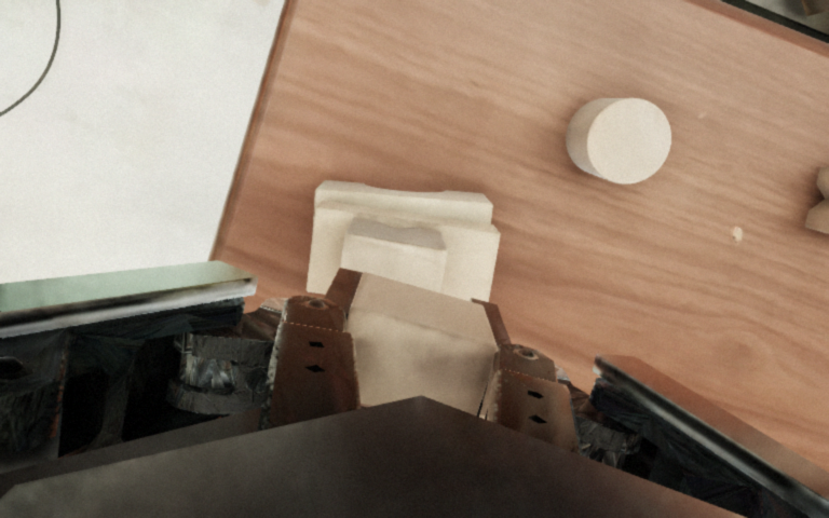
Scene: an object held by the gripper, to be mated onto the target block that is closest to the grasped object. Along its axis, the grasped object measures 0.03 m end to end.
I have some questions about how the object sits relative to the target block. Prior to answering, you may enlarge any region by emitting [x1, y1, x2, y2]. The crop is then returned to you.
[220, 200, 510, 490]
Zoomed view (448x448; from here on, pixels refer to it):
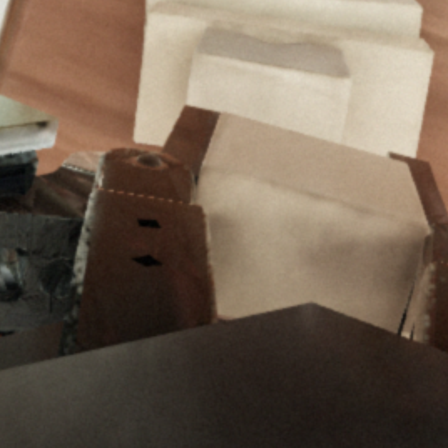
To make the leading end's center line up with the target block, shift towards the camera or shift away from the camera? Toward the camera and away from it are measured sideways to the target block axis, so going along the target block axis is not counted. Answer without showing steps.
Towards
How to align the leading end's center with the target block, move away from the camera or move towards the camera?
Towards
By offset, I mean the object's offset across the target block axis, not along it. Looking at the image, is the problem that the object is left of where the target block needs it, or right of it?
It's right of it.
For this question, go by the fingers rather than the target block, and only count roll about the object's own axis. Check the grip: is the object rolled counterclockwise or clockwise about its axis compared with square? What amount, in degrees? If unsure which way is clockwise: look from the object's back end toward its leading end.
3 degrees clockwise
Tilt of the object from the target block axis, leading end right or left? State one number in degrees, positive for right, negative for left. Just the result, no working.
+1
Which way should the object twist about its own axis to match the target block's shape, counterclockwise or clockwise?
Counterclockwise
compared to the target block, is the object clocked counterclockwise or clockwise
clockwise
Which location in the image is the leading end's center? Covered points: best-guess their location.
[289, 223]
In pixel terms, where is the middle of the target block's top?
[260, 142]
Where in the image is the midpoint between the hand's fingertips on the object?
[293, 189]
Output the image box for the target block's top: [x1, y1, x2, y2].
[168, 50, 355, 229]
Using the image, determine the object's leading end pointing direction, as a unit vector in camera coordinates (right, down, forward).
[0.00, -0.20, 0.98]
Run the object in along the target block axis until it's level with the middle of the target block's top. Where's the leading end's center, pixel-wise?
[288, 158]
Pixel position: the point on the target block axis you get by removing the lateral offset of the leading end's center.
[256, 203]
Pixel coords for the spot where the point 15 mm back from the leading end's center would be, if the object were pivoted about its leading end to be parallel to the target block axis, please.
[290, 261]
